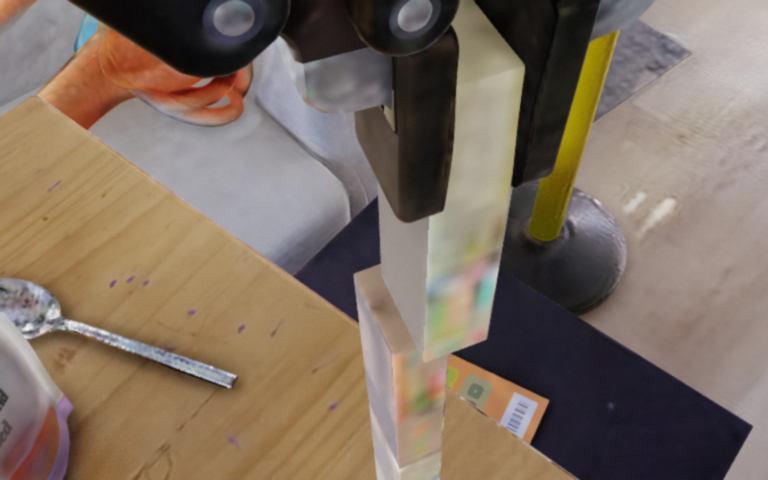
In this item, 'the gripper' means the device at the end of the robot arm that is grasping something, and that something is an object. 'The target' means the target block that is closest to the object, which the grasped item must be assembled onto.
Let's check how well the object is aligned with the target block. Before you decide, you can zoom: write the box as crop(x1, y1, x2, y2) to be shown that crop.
crop(260, 120, 590, 450)
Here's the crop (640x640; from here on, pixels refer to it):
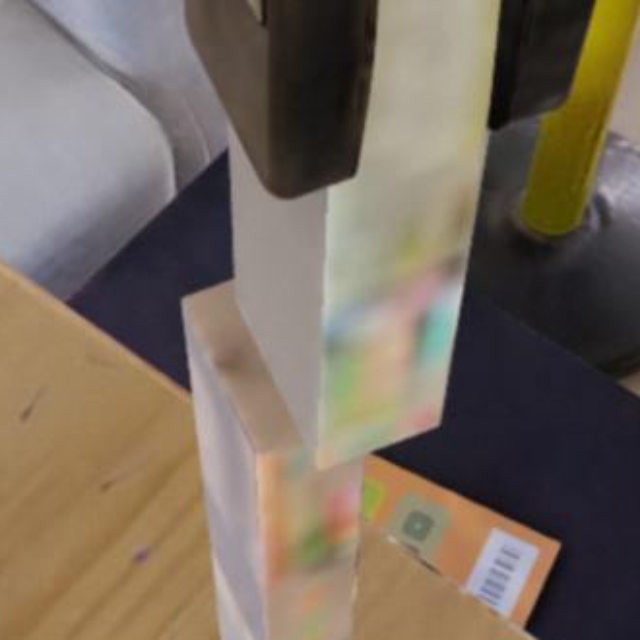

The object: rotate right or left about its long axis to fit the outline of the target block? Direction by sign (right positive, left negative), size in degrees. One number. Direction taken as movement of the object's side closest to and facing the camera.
1.0
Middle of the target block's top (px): (273, 352)

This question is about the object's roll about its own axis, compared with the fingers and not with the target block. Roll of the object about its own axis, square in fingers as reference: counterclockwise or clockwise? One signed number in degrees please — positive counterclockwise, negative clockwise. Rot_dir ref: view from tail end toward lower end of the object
-0.1
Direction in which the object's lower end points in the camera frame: [0.02, 0.60, 0.80]
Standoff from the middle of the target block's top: 10.0 mm
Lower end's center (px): (334, 361)

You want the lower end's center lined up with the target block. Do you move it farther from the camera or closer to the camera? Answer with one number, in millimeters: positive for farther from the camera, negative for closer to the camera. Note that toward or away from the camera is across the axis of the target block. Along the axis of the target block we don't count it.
7.3

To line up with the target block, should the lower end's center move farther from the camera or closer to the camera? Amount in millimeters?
Farther, 7.3 mm

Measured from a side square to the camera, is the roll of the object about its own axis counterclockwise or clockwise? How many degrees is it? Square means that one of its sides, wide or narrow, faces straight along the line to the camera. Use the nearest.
Counterclockwise, 26.9°
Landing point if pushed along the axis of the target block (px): (332, 404)
